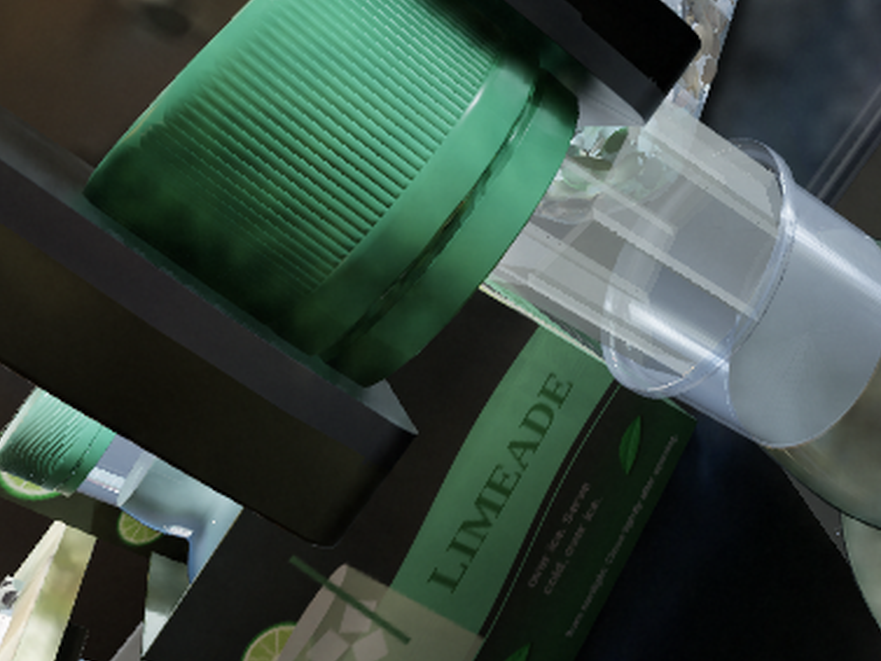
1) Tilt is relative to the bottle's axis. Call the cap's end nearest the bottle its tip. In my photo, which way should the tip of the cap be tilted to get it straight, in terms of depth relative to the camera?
Away from the camera

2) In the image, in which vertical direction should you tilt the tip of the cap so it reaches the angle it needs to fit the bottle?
Up

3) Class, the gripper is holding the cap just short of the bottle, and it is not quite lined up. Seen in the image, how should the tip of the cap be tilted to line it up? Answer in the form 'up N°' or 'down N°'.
up 6°

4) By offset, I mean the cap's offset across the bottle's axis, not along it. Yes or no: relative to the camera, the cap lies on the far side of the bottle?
No

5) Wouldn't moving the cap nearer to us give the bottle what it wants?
No

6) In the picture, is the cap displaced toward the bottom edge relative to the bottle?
Yes

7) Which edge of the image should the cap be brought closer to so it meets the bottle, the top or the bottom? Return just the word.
top
